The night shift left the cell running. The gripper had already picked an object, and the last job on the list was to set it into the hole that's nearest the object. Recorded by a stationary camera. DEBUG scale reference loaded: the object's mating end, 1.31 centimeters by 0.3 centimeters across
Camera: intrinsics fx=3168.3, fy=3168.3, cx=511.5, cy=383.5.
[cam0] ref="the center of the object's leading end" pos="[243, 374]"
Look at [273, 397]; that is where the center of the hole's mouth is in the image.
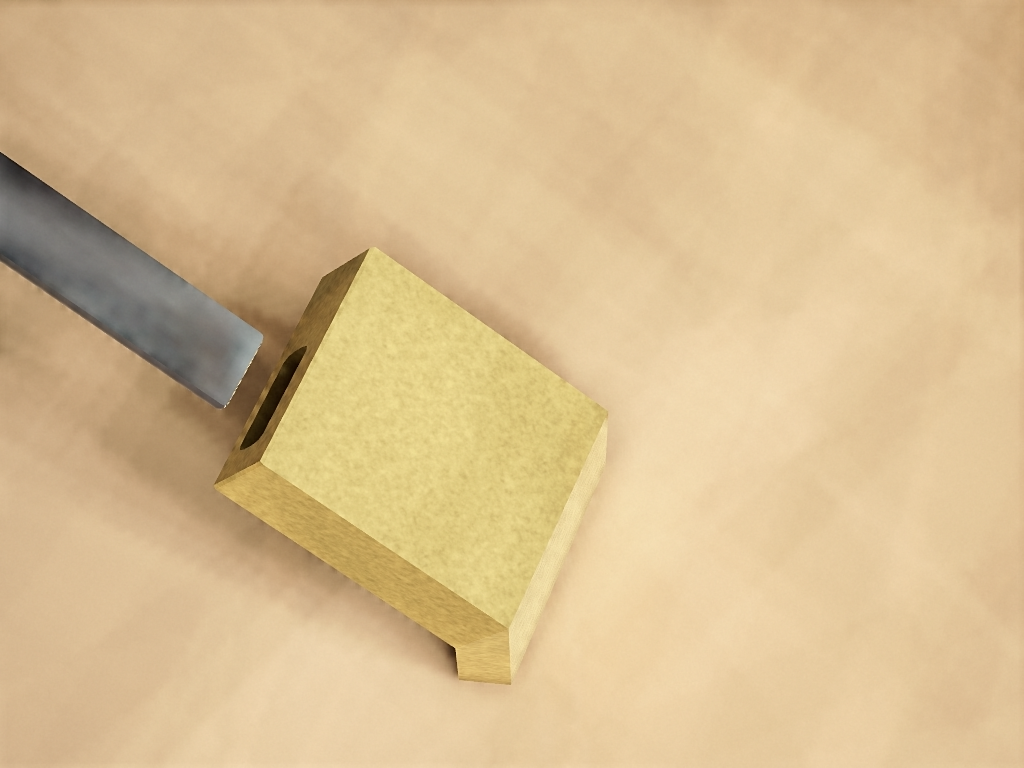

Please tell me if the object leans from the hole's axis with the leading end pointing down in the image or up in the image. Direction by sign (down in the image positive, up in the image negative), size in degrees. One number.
0

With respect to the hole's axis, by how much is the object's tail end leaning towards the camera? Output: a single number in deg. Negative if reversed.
0

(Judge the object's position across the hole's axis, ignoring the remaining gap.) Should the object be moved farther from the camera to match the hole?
Yes

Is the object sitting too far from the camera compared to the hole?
No

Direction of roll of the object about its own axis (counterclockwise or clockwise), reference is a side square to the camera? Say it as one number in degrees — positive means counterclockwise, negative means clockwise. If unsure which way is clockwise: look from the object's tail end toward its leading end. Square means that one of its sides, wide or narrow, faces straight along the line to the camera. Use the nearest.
+24

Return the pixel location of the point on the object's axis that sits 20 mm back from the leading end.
[127, 294]

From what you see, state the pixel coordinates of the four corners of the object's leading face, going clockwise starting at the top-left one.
[259, 339], [268, 334], [227, 409], [218, 413]

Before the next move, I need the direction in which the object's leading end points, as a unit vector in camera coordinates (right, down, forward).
[0.78, 0.55, 0.31]

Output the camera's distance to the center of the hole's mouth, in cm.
45.8 cm

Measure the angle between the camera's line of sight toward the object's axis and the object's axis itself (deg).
76

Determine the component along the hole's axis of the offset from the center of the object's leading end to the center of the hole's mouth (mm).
8.0

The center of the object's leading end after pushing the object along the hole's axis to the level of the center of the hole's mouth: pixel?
[289, 405]

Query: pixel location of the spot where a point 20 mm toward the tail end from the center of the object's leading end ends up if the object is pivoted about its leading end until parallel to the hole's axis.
[127, 295]

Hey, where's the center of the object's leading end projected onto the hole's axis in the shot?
[228, 367]
